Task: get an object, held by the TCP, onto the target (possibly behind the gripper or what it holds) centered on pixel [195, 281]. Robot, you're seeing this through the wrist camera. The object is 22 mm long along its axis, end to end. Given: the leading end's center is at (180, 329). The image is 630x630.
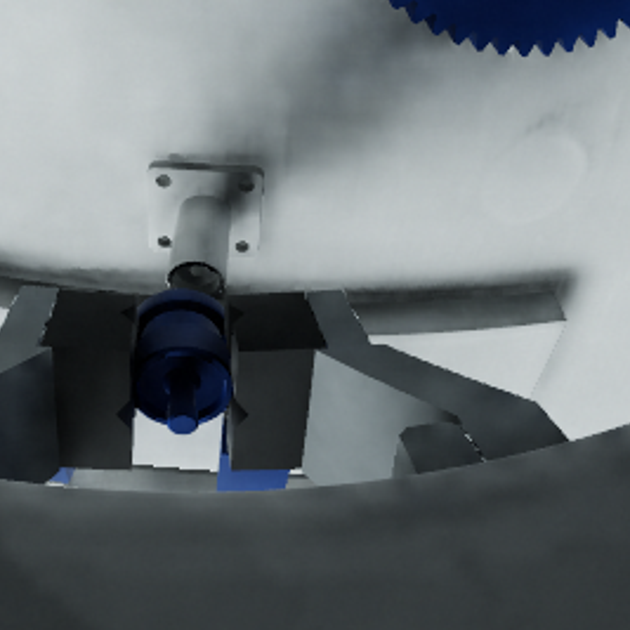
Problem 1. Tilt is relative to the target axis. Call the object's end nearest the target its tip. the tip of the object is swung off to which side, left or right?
left
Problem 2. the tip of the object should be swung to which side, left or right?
right
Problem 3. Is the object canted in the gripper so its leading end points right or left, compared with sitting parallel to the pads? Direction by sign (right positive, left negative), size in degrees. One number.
0
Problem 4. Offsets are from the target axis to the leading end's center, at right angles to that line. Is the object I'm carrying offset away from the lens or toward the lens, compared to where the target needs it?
It's offset away from the lens.
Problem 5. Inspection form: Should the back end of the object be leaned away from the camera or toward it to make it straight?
The back end should be leaned 18° away from the camera.
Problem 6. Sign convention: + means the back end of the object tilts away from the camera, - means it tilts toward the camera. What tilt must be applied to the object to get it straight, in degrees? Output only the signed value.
+18
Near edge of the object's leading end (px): (184, 286)
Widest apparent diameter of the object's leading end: 101 px
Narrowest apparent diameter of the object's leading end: 82 px
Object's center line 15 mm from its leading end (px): (181, 391)
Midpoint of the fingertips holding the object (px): (180, 334)
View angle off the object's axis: 31 degrees
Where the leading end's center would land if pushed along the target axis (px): (184, 304)
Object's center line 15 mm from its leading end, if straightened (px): (167, 416)
